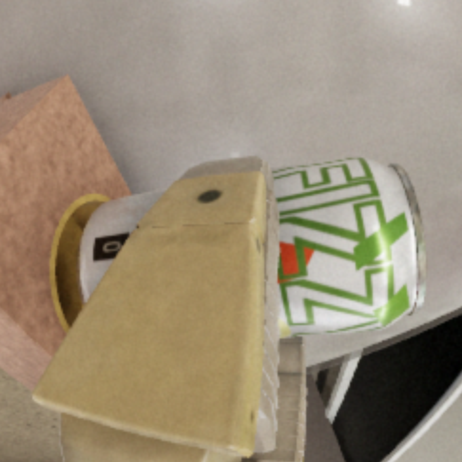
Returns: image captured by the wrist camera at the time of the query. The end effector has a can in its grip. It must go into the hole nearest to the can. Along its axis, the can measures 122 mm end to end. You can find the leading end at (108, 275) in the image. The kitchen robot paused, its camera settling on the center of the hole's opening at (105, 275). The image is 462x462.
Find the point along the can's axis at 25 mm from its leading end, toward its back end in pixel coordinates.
(159, 270)
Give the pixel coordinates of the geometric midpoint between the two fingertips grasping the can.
(260, 231)
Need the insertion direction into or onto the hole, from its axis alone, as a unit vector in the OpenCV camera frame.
[-0.91, 0.15, 0.38]
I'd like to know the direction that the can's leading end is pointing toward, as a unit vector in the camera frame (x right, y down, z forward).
[-0.92, 0.17, 0.36]
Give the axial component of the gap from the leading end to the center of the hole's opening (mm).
3.8
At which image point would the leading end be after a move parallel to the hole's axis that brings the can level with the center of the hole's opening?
(101, 275)
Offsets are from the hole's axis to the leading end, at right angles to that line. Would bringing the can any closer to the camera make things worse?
Yes
